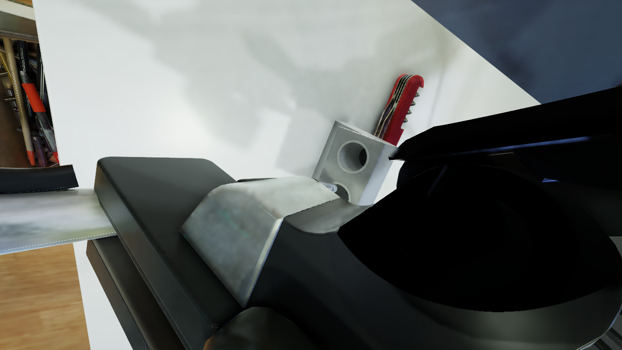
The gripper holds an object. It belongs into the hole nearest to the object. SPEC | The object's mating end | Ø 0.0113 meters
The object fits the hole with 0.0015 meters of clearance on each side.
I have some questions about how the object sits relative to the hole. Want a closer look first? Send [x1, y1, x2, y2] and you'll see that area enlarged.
[280, 140, 380, 240]
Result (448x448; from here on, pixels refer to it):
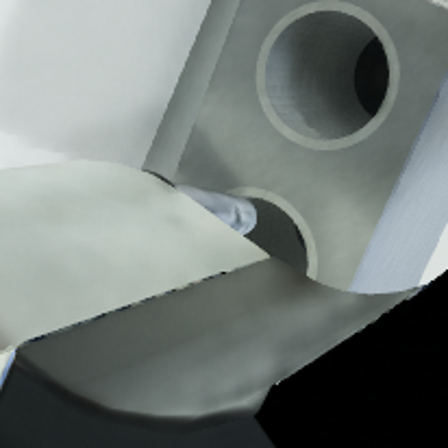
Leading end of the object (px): (240, 216)
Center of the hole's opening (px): (249, 257)
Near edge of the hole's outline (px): (304, 240)
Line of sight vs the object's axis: 30°

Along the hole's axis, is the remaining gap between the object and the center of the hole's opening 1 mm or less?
Yes
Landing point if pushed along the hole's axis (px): (243, 215)

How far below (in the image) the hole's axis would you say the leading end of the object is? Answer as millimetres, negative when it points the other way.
-4.9

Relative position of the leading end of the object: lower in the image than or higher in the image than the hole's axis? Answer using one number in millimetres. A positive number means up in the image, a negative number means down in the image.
4.9
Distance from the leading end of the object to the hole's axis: 5.0 mm
